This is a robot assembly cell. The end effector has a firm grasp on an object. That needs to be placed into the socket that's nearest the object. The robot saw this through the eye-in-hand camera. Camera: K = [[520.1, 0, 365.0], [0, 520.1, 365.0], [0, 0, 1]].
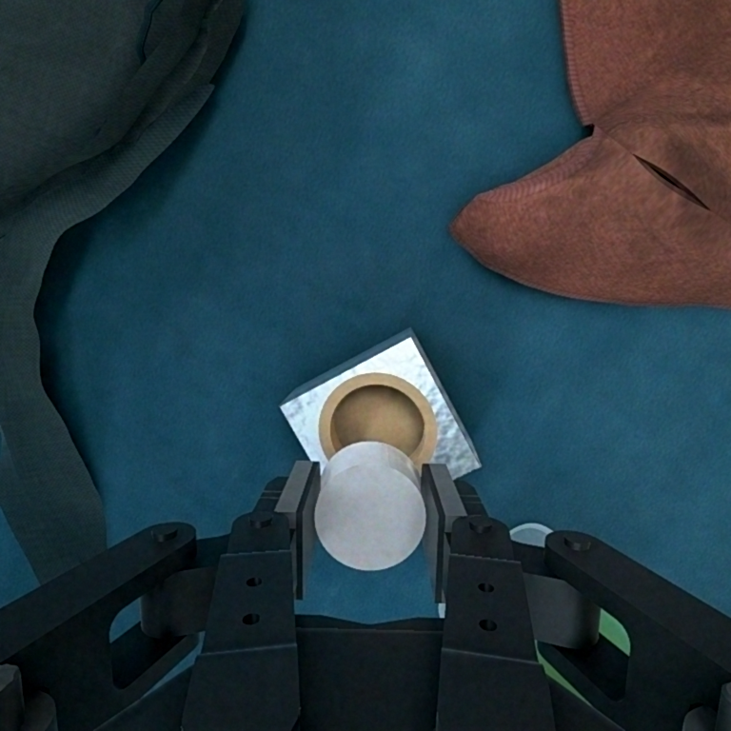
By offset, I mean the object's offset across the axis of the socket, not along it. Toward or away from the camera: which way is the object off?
Away from the camera

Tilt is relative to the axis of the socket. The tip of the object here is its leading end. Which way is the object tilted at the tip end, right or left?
Left

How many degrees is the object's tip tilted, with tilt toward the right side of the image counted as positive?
-2°

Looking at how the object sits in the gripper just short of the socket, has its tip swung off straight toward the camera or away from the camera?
Its tip has swung 4° away from the camera.

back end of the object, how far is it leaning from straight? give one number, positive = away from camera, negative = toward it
-4°
